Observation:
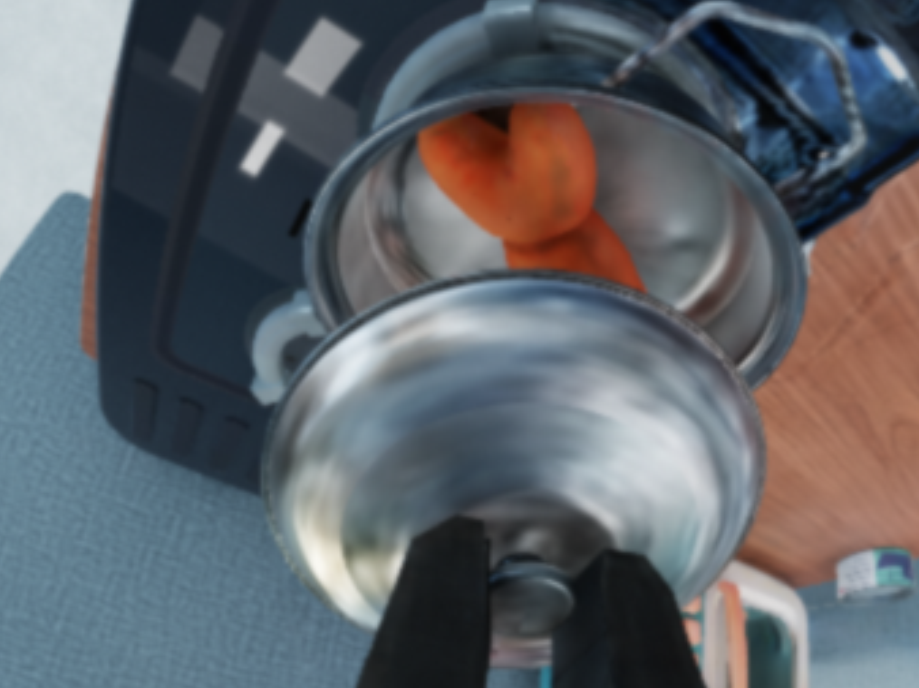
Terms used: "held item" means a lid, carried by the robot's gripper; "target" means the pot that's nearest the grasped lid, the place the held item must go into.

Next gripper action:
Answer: Tilt the lid's rear end 8° to the left and 25° further from the camera, pivoting on its leading end. Move the lid 1.4 mm to the right and 13.7 mm nearer to the camera. Then push it straight in.

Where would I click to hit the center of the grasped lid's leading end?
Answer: [518, 512]

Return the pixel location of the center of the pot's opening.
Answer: [549, 315]

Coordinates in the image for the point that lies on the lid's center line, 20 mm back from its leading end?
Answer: [524, 594]

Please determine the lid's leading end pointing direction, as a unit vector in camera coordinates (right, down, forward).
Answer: [-0.05, -0.60, 0.80]

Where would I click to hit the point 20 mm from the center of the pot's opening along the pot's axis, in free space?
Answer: [540, 398]

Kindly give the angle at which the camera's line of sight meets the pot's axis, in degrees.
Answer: 48°

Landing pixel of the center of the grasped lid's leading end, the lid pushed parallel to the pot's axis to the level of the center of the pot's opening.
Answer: [537, 356]
